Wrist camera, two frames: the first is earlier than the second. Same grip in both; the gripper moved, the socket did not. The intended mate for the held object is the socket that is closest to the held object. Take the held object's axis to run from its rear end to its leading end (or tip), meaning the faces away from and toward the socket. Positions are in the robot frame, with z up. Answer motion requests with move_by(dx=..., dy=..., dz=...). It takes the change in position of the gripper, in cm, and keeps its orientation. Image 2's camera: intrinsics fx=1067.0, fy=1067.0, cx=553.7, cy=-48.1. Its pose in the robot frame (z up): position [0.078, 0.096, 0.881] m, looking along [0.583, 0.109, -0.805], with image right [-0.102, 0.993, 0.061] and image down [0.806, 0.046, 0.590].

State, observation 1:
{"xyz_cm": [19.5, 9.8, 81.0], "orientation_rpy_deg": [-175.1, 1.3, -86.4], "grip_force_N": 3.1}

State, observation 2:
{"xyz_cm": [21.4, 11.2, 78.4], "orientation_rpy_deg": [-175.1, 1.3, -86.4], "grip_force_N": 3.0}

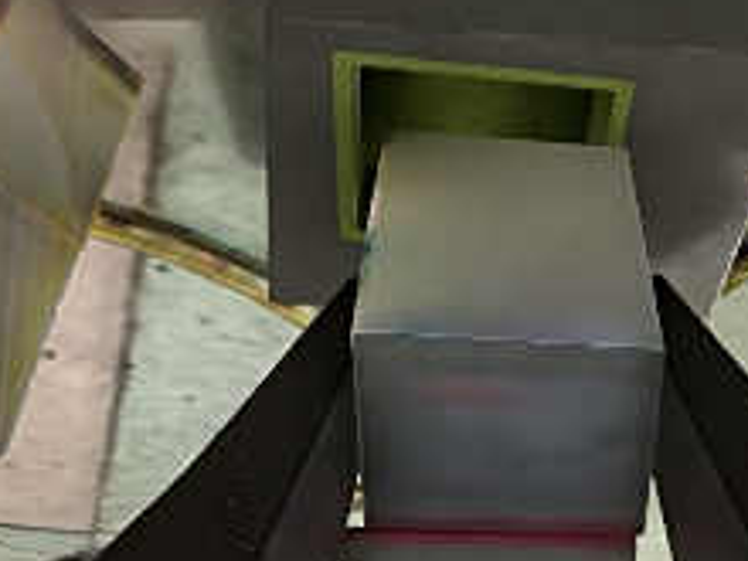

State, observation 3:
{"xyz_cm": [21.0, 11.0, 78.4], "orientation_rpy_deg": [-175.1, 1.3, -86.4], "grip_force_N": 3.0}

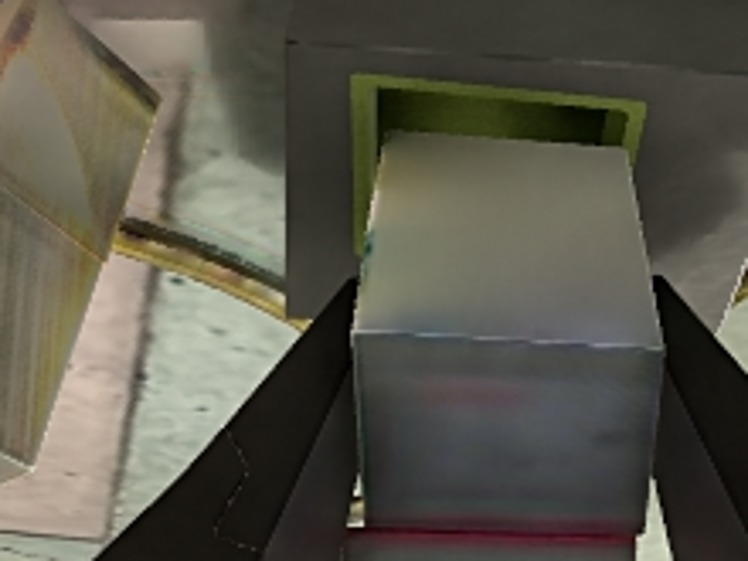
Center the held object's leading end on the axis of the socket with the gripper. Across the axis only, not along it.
move_by(dx=0.2, dy=-0.2, dz=0.0)
